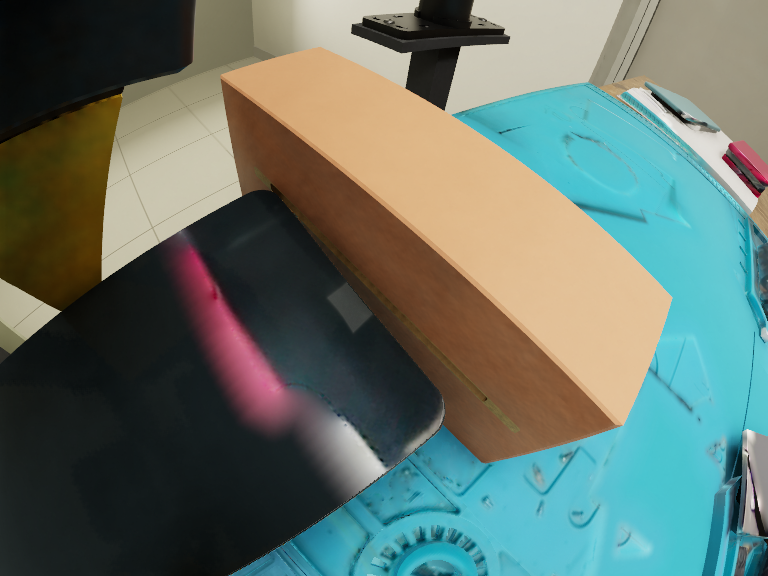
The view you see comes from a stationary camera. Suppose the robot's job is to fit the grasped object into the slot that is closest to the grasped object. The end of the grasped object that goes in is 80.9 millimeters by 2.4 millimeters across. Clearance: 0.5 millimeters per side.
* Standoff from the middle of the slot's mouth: 3 mm
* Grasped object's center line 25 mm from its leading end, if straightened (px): [259, 339]
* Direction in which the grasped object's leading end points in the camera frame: [0.78, -0.51, 0.36]

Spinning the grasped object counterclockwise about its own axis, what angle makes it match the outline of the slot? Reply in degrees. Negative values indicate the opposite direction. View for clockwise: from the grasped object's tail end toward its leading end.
0.6
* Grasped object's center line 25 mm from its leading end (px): [256, 335]
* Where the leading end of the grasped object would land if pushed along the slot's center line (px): [356, 272]
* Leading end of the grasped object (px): [346, 279]

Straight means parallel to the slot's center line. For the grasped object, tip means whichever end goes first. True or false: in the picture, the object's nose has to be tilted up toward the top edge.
True

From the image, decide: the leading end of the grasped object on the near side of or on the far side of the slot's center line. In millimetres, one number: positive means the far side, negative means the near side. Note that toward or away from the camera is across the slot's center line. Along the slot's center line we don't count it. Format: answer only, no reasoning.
1

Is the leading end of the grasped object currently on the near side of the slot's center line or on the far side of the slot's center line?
Far side
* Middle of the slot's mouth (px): [360, 275]

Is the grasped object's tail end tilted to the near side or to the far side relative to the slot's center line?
Far side
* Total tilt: 5.7°
